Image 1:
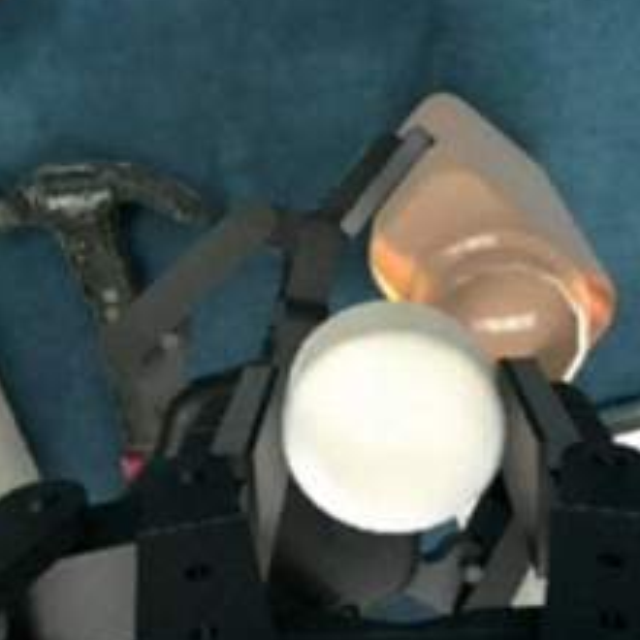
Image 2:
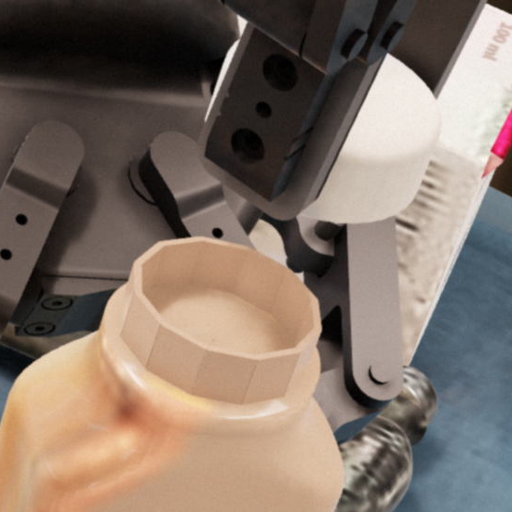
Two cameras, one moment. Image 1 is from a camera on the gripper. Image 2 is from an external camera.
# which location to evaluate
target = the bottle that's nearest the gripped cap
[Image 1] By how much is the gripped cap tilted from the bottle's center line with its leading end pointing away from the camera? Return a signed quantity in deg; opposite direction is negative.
0.6

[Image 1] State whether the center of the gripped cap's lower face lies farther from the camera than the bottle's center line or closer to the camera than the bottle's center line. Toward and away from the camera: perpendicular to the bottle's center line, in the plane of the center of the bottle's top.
Farther

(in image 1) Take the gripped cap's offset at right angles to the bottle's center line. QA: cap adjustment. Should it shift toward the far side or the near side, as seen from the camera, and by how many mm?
Near side, 1.2 mm

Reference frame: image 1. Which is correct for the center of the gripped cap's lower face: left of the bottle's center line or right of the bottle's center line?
Left

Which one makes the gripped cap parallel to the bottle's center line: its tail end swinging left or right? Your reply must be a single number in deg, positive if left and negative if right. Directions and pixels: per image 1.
3.1
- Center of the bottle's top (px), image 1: [505, 338]
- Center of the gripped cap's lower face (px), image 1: [391, 396]
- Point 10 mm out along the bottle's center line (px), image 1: [510, 360]
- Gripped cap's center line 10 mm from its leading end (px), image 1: [393, 422]
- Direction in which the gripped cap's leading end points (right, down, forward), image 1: [0.01, -0.27, 0.96]
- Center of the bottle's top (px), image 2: [228, 295]
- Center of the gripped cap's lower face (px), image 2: [311, 154]
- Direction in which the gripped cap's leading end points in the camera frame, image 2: [-0.30, 0.76, 0.58]
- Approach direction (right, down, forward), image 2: [-0.32, 0.78, 0.53]
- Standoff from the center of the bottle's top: 19.7 mm
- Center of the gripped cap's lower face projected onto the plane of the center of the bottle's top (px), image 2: [280, 239]
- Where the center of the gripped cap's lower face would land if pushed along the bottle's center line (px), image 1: [394, 351]
